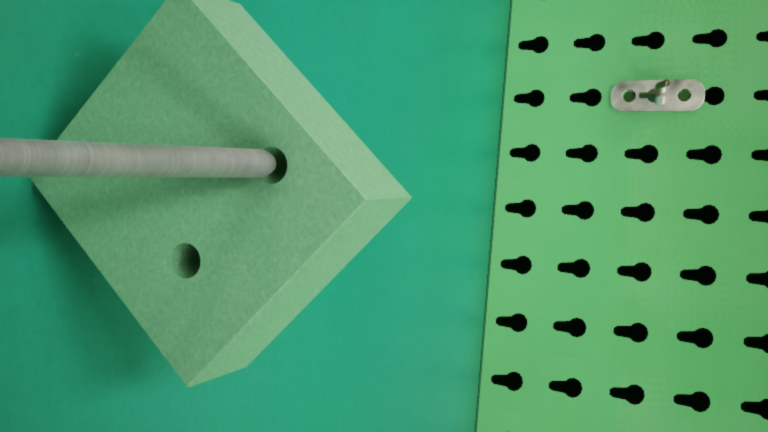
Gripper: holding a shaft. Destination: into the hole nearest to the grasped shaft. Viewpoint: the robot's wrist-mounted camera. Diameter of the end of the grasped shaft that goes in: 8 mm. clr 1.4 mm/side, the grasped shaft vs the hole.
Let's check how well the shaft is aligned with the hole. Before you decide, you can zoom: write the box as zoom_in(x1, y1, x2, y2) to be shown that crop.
zoom_in(210, 100, 310, 200)
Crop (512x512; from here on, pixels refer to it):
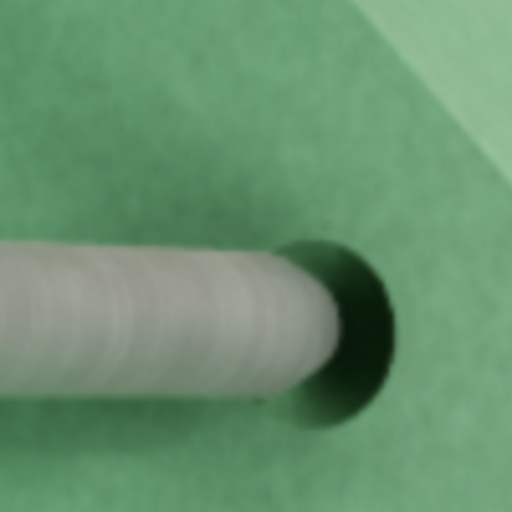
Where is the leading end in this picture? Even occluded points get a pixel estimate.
(301, 325)
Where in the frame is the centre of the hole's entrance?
(312, 334)
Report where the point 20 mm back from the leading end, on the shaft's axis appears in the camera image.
(60, 320)
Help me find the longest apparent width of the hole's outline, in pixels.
191 px
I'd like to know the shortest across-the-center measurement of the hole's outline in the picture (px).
165 px
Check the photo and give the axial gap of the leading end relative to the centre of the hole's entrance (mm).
2.3 mm
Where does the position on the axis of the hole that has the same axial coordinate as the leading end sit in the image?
(291, 334)
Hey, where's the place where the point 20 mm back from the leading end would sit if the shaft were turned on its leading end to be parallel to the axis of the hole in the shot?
(107, 319)
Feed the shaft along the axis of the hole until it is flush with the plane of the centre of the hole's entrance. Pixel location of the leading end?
(322, 326)
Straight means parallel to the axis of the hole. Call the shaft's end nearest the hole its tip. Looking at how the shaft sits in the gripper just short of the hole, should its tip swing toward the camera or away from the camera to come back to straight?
Its tip should swing 8.5° away from the camera.
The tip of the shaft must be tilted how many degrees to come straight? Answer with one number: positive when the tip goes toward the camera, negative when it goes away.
-8.5°
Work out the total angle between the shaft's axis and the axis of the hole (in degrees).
8.5 deg
